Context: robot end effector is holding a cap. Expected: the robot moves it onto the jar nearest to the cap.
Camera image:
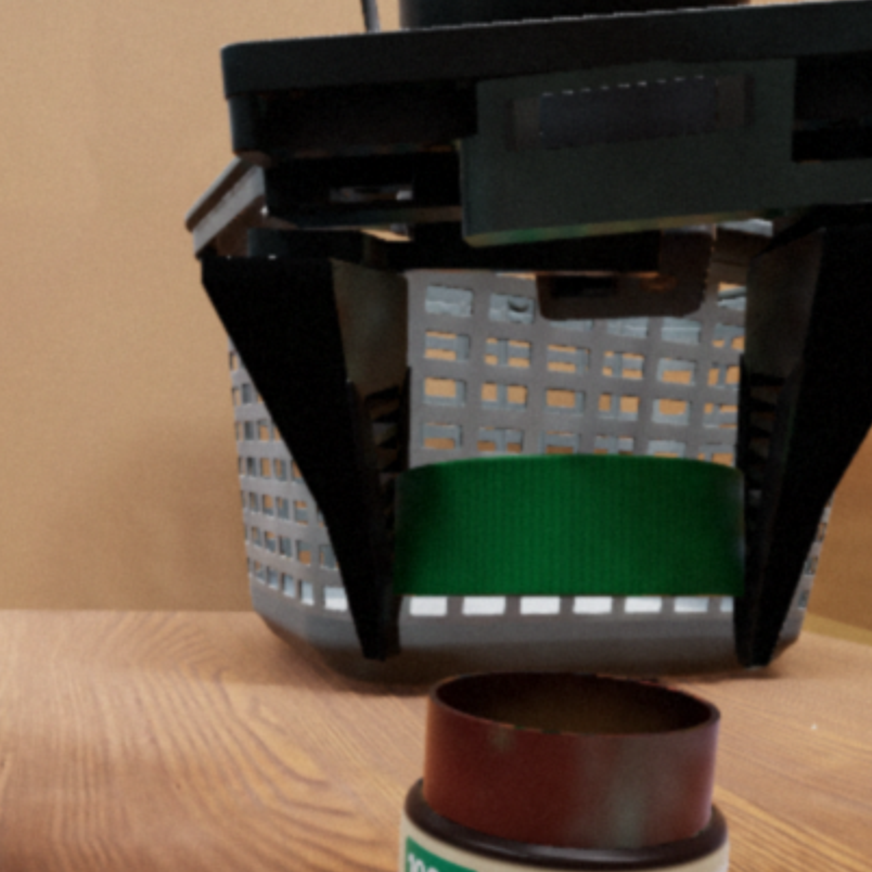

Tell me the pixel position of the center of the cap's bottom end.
(565, 596)
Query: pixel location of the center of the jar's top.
(572, 699)
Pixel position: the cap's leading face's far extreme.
(567, 597)
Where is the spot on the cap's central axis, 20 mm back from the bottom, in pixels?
(566, 493)
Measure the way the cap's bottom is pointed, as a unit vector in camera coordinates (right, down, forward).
[0.00, 1.00, 0.06]
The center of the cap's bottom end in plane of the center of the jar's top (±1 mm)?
No
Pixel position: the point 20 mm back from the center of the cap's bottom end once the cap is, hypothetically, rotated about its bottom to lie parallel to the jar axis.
(573, 493)
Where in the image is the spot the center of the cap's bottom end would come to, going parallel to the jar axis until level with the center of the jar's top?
(558, 701)
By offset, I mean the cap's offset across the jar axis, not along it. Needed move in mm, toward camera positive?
-3 mm
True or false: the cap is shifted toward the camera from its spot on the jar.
True
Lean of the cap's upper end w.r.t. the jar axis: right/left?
Left
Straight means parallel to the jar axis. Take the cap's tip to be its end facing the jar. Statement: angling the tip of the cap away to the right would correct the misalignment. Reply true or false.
false
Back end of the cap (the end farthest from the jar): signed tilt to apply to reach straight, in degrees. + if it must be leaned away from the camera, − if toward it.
-7°
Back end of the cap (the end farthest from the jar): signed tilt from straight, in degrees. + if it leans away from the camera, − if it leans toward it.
7°
